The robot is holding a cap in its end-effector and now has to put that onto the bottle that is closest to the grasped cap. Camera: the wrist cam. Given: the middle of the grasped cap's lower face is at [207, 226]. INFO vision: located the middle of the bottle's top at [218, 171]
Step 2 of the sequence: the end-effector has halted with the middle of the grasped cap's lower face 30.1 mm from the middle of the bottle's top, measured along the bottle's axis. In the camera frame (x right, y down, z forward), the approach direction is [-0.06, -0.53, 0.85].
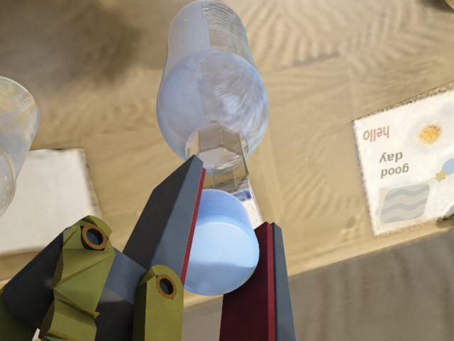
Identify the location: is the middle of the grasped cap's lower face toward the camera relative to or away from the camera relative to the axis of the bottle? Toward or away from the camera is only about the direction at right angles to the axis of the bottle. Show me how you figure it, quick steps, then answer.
Leading end at [207, 226], bottle at [218, 171]
Gap along the axis ≈ 30.1 mm
Pushed straight on, it lands at [205, 182]
Its miss has a component of 10.3 px away from the camera
Scale that way ≈ 1.96 px/mm
Offset = 10.3 / 1.96 = 5.3 mm
So: away
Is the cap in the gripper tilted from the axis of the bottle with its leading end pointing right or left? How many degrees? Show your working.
Leading end at [207, 226]
20 mm back along its center line: [213, 255]
If it were straight, that would be at [208, 264]
The difference has a component of 5.1 px right
At about 2.98 px/mm, that's 5.1 / 2.98 = 1.7 mm
Its back end leans asin(1.7 / 20) = 5° that way, so its leading end points left
So: left, 5 degrees
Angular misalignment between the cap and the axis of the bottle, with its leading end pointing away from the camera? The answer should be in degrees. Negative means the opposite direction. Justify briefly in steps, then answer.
If it were straight, the cap would be seen about 39° from end-on
It's seen about 29° from end-on
Its back end leans 39 - 29 = 10° toward the camera, so its leading end points away from the camera
So: 10
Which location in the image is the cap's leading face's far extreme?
[210, 263]
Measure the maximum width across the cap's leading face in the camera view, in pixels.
85 px
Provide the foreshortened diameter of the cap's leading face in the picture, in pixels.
75 px
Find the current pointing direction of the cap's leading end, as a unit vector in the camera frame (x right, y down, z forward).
[-0.14, -0.36, 0.92]
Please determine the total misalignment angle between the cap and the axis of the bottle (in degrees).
11 degrees
